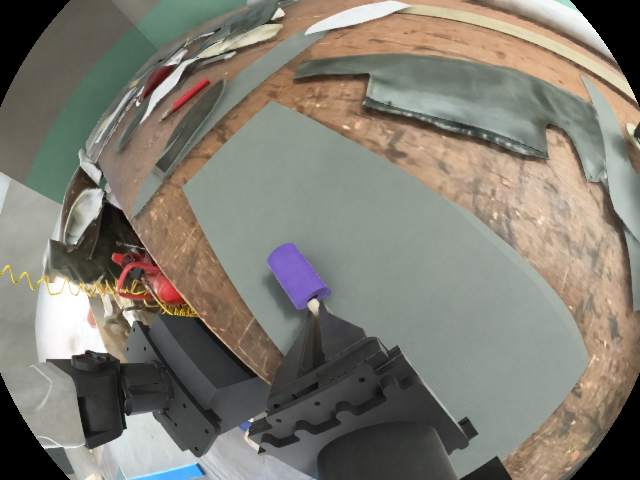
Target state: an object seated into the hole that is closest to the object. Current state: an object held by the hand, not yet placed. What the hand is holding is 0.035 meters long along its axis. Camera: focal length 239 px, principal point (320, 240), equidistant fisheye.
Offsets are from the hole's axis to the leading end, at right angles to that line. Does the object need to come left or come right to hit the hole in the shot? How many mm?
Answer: Right, 1.8 mm
